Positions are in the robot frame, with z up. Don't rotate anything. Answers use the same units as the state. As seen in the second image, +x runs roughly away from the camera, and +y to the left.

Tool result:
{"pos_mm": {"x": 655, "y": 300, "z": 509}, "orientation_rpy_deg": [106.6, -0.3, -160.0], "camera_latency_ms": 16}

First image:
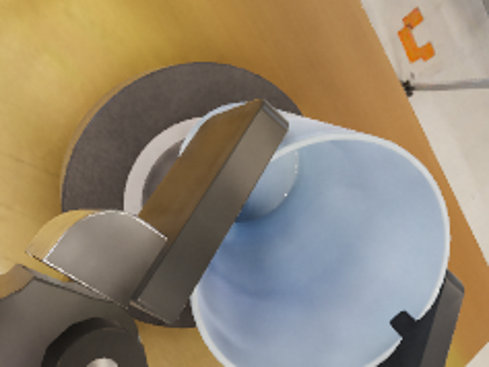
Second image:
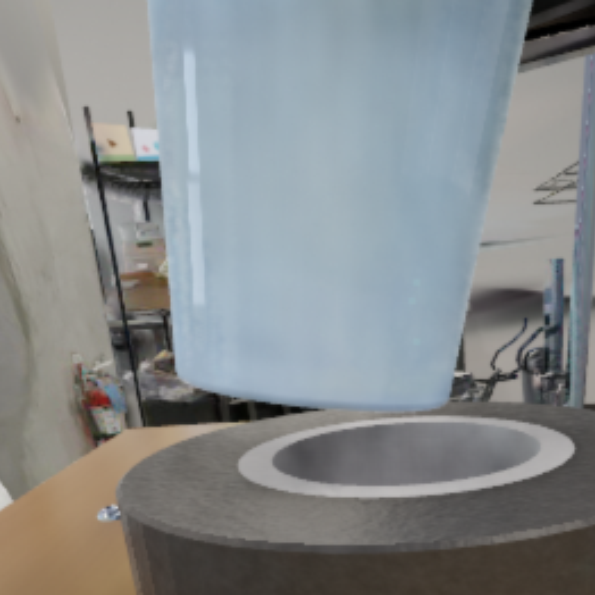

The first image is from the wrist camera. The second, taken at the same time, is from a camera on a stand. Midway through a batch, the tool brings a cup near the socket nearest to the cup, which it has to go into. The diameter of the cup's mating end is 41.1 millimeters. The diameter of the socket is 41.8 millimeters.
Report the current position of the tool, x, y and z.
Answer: {"x": 655, "y": 300, "z": 509}

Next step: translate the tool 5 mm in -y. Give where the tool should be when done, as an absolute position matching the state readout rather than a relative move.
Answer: {"x": 655, "y": 295, "z": 509}
